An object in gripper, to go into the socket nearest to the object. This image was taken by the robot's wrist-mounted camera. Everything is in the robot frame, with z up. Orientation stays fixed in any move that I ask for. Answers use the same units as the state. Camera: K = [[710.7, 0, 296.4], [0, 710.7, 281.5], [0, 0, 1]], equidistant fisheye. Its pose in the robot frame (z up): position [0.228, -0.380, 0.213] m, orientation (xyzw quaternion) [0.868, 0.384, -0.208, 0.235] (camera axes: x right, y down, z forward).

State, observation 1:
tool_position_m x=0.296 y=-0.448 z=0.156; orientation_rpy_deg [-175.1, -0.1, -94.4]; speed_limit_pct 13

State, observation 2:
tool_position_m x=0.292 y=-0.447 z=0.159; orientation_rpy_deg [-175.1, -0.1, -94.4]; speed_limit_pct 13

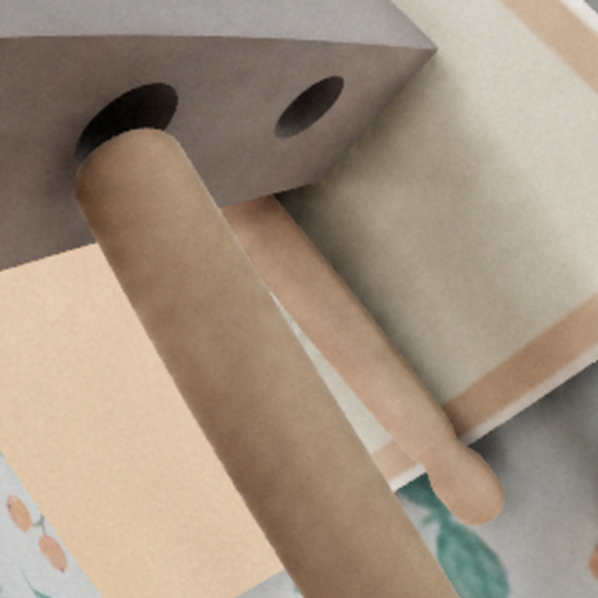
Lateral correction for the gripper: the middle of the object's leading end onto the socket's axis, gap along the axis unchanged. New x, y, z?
x=0.292 y=-0.445 z=0.157

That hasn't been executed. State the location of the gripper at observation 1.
x=0.296 y=-0.448 z=0.156

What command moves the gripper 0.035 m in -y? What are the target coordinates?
x=0.292 y=-0.482 z=0.159
